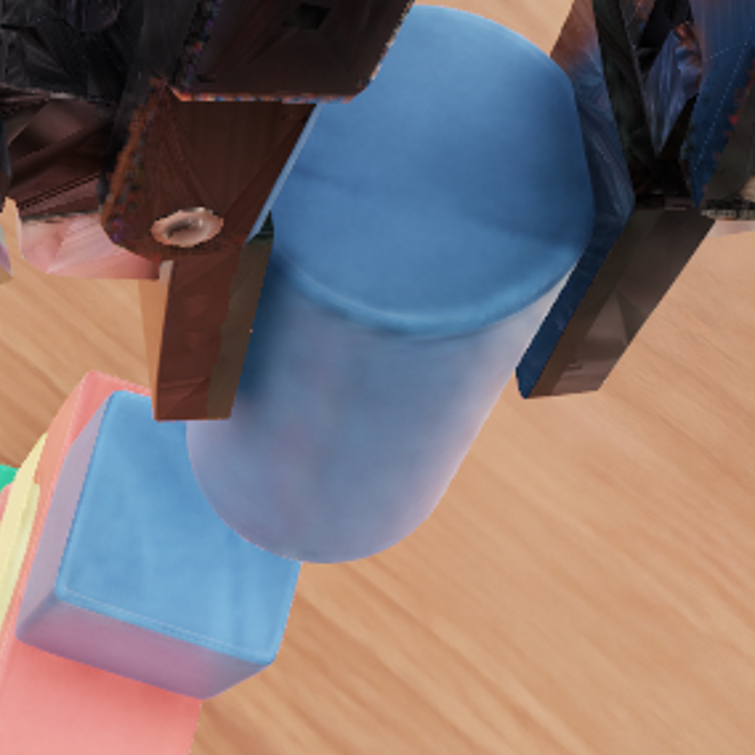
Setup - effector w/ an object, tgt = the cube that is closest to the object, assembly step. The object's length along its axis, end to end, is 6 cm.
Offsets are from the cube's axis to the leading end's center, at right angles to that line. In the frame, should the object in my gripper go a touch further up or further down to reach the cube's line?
down

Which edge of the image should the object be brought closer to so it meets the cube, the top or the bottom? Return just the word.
bottom

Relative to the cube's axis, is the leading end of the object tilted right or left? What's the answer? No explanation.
right

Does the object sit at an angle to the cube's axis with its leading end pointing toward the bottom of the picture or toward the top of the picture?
down
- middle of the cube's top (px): (195, 523)
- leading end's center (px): (319, 438)
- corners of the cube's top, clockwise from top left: (113, 380), (331, 454), (279, 670), (52, 595)
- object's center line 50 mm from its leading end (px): (398, 225)
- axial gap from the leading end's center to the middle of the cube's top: 27.2 mm
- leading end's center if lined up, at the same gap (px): (263, 463)
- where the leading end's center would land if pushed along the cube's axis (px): (245, 500)
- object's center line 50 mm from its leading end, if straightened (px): (522, 268)
